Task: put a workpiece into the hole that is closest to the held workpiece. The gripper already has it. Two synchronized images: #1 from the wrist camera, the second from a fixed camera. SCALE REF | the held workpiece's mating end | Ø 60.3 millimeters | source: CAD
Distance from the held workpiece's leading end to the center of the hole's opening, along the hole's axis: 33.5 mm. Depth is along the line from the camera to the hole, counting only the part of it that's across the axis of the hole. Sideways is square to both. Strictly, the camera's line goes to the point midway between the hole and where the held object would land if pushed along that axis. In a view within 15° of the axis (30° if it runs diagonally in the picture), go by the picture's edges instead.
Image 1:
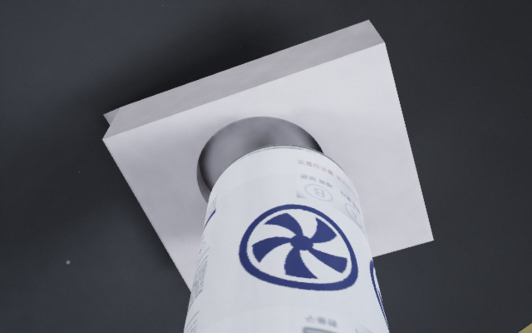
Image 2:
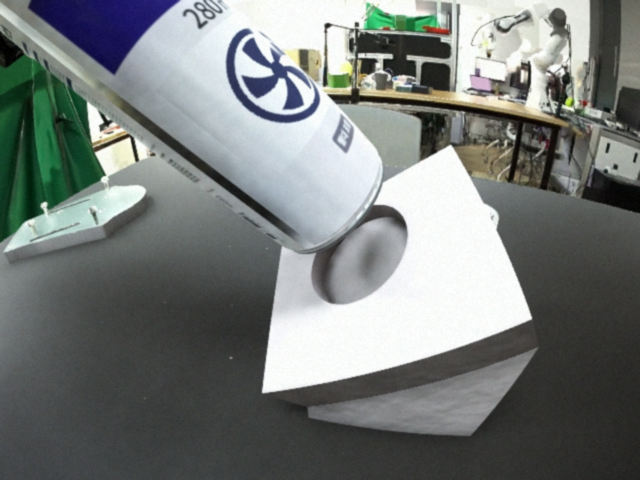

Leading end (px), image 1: (283, 205)
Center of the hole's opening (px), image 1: (262, 176)
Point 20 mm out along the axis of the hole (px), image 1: (262, 200)
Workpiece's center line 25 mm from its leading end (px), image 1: (284, 246)
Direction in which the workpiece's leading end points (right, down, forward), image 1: [0.02, -0.52, 0.85]
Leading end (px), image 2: (331, 199)
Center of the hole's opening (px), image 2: (355, 251)
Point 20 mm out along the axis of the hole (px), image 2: (332, 229)
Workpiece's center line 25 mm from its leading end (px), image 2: (292, 164)
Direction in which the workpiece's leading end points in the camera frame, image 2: [0.66, 0.52, 0.54]
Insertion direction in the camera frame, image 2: [0.64, 0.54, 0.55]
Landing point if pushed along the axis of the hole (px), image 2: (371, 239)
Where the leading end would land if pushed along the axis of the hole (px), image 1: (280, 164)

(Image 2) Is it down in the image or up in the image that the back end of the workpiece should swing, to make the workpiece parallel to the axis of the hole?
Up

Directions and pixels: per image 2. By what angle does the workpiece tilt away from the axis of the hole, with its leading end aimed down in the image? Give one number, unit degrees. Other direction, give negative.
-2.2

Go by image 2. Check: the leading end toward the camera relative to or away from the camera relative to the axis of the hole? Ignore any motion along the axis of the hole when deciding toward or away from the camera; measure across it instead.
Toward

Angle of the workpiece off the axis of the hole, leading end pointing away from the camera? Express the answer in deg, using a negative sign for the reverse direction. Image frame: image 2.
-0.3

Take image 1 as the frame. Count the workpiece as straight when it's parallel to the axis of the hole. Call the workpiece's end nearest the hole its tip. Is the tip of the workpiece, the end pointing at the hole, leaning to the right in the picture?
Yes
